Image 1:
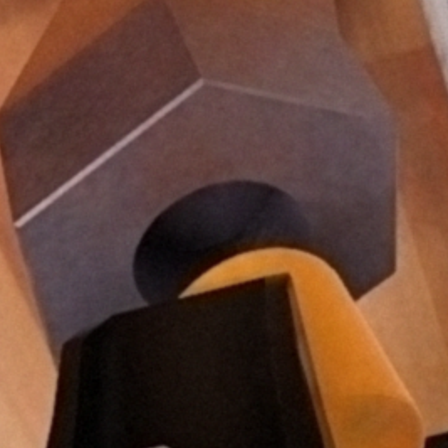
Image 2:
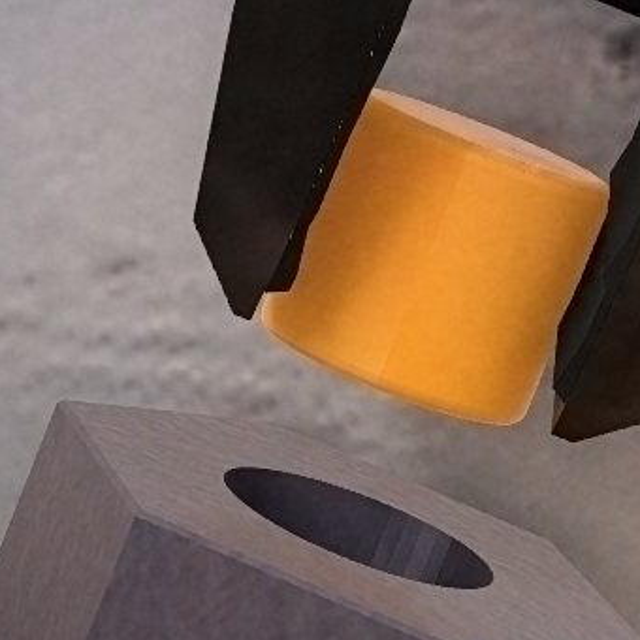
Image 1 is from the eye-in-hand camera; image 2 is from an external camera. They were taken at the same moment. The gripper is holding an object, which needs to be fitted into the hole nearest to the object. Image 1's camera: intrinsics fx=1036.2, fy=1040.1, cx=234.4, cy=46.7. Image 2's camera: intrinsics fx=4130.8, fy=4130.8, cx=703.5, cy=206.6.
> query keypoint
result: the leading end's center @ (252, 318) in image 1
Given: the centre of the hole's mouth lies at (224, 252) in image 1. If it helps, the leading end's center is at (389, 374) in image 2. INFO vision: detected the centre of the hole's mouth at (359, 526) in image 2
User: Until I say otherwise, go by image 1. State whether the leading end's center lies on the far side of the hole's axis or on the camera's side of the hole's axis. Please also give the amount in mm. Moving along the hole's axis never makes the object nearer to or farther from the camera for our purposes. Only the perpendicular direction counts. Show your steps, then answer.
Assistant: Image 1: leading end at (252, 318), hole at (224, 252)
Image 2: leading end at (389, 374), hole at (359, 526)
Let g be the gap along the axis, d the offset away from image 1's camera, and s the offset to the right in image 1
s ≈ 0.1 mm
In image 1 it looks 9.4 mm out along the axis: 0.75 g + 0.67 d = 9.4
In image 2 it looks -2.8 mm across the axis (right is positive): 1.0 d - 0.06 s = -2.8
Solving: g = 15.0 mm, d = -2.8 mm
=> Camera's side, 2.8 mm
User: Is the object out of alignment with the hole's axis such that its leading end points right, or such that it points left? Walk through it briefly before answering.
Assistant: Leading end at (252, 318)
10 mm back along its center line: (280, 376)
If it were straight, that would be at (276, 378)
The difference has a component of 3.8 px right
At about 7.95 px/mm, that's 3.8 / 7.95 = 0.5 mm
Its tail end leans asin(0.5 / 10) = 3° that way, so its leading end points left
=> Left
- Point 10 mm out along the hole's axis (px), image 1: (245, 303)
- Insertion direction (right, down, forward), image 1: [-0.30, -0.55, 0.78]
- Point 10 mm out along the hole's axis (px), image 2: (397, 433)
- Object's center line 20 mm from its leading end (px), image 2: (465, 183)
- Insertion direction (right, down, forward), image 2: [-0.38, 0.92, 0.13]
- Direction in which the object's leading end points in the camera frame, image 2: [-0.37, 0.92, 0.08]
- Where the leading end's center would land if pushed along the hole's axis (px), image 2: (332, 516)
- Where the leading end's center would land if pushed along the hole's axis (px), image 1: (219, 240)
